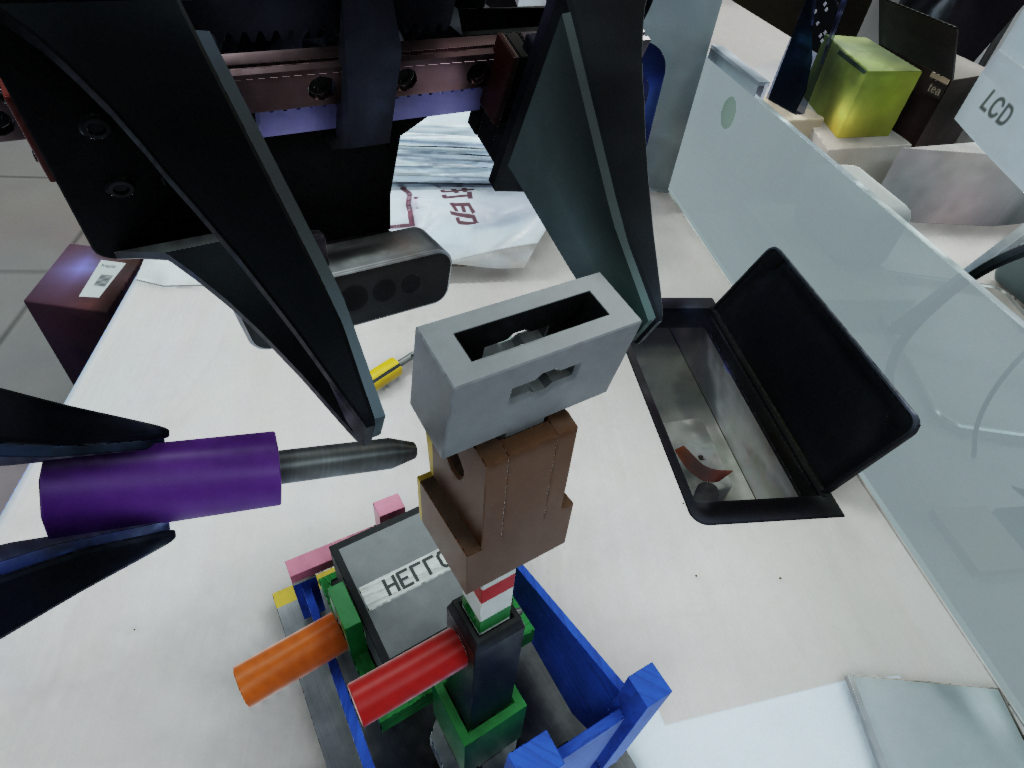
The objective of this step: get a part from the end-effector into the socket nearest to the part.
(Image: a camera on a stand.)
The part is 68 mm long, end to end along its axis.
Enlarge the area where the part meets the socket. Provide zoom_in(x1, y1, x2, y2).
zoom_in(230, 350, 480, 600)
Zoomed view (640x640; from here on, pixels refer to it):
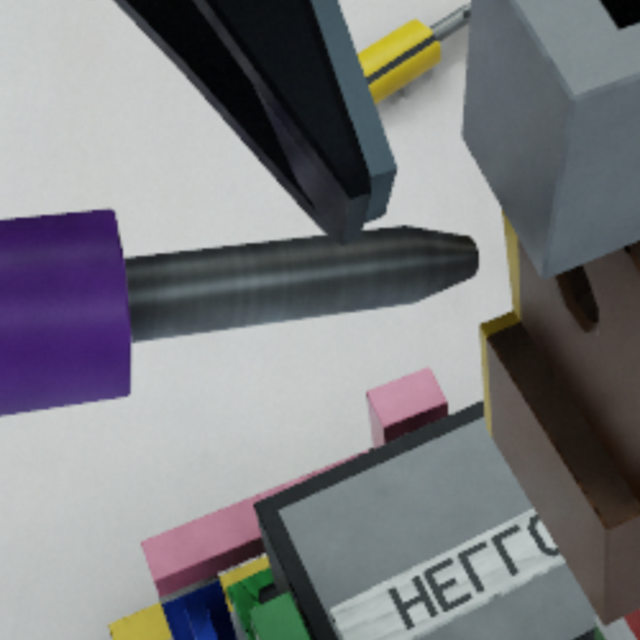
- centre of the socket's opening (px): x=575, y=287
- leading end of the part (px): x=474, y=256
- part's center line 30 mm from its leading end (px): x=120, y=301
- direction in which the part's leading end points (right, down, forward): [0.89, -0.07, 0.46]
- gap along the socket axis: 7.6 mm
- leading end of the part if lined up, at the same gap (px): x=500, y=318
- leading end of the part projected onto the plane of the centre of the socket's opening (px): x=549, y=226
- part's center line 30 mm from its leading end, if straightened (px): x=139, y=390

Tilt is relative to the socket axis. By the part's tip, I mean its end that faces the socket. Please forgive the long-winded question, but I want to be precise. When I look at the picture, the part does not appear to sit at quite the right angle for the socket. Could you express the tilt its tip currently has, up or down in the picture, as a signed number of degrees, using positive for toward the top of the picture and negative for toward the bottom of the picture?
-14°

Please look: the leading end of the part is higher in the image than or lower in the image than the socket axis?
higher

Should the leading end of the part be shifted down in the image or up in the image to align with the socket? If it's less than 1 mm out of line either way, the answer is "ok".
down
